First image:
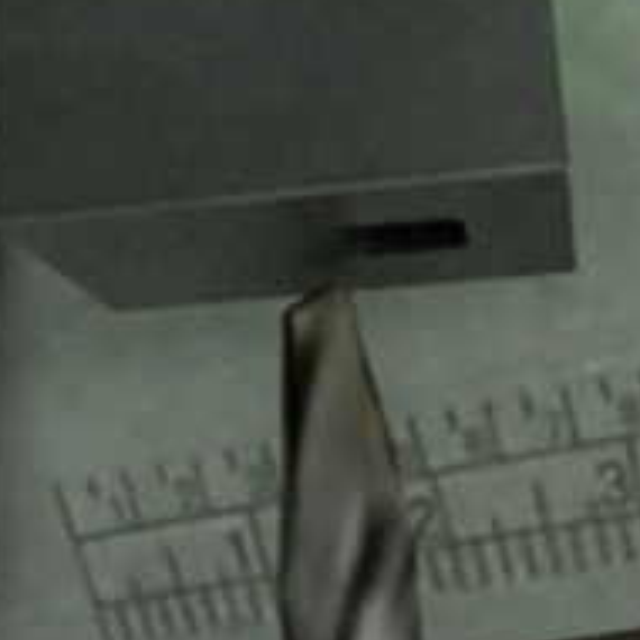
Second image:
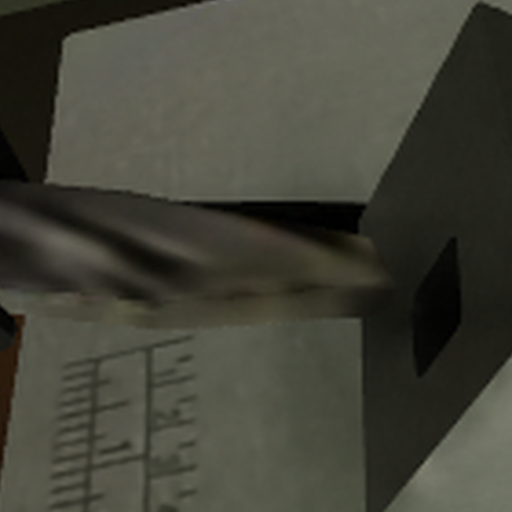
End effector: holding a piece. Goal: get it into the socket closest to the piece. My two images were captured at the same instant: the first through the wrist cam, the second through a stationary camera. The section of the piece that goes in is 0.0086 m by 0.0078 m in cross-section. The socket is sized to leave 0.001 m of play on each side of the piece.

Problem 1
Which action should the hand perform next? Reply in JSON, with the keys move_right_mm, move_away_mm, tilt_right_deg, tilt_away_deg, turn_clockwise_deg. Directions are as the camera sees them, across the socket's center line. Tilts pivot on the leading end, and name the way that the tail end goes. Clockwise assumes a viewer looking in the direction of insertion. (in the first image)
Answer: {"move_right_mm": 6.5, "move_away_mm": -7.1, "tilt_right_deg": 1, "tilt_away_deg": -14, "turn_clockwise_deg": -17}

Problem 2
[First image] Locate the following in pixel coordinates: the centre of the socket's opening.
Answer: (402, 237)

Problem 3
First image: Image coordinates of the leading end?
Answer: (328, 275)

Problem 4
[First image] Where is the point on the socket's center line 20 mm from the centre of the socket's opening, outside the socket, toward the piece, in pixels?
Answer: (418, 482)

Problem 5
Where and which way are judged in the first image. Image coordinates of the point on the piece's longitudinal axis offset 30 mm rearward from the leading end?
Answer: (343, 625)

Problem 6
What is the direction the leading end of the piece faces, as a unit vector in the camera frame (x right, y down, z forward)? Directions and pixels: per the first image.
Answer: [-0.04, -1.00, 0.08]

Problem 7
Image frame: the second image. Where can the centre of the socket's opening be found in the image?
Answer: (435, 307)

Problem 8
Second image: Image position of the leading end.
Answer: (393, 291)

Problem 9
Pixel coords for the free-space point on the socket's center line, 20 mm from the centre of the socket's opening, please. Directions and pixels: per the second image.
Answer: (220, 247)

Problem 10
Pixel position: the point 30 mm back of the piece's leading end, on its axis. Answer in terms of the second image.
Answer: (89, 251)

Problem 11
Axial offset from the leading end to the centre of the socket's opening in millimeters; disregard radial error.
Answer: 1.1 mm

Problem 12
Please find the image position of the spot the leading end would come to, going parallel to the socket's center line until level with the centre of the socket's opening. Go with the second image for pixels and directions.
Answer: (403, 294)

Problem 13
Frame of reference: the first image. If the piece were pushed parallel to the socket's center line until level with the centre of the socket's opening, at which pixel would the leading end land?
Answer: (327, 263)
